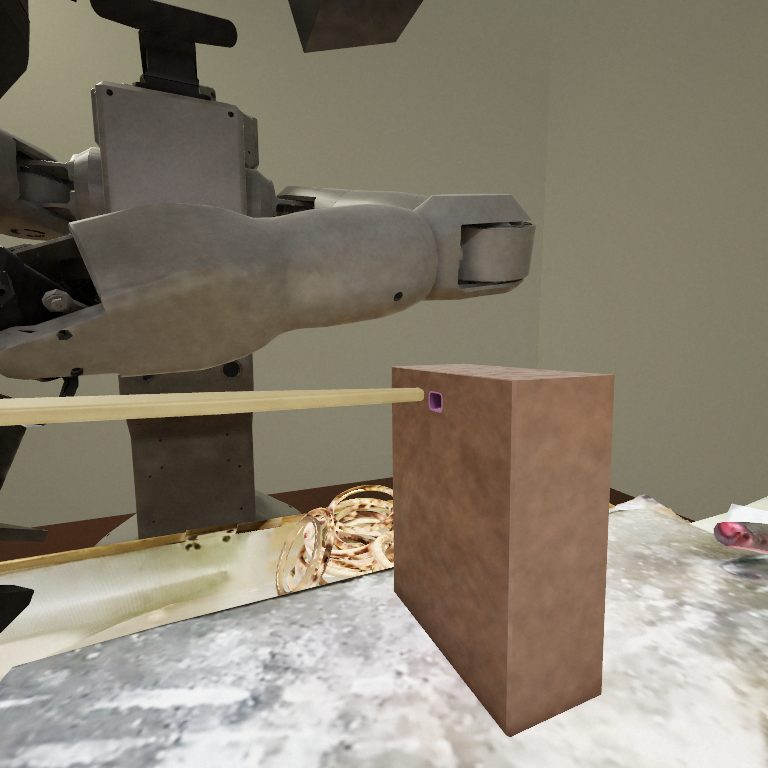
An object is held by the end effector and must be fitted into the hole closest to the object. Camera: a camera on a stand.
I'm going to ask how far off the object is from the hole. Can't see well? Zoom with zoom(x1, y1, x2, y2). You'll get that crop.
zoom(260, 270, 500, 510)
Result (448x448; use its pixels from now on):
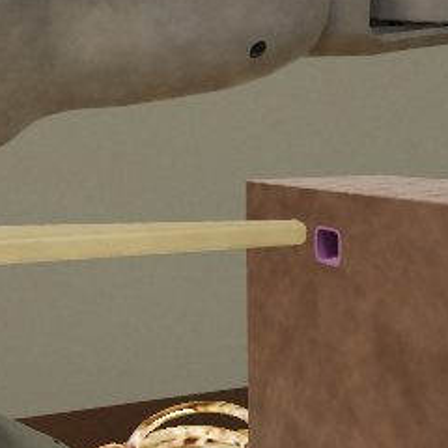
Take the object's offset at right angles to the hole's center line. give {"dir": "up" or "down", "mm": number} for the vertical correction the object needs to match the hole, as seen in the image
{"dir": "down", "mm": 2}
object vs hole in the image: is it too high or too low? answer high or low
high
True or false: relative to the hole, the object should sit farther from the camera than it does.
True
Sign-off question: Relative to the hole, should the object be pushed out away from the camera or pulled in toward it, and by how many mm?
Out away from the camera, 4 mm
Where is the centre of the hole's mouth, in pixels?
(327, 245)
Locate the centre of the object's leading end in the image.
(301, 231)
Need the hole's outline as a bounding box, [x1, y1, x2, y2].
[316, 227, 338, 264]
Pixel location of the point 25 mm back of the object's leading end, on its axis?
(95, 240)
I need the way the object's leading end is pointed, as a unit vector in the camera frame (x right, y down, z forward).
[0.92, -0.03, 0.39]
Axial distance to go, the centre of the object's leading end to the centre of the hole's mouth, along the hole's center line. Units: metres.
0.006 m
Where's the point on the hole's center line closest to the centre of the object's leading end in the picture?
(286, 248)
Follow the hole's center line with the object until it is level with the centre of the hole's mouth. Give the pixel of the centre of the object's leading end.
(343, 229)
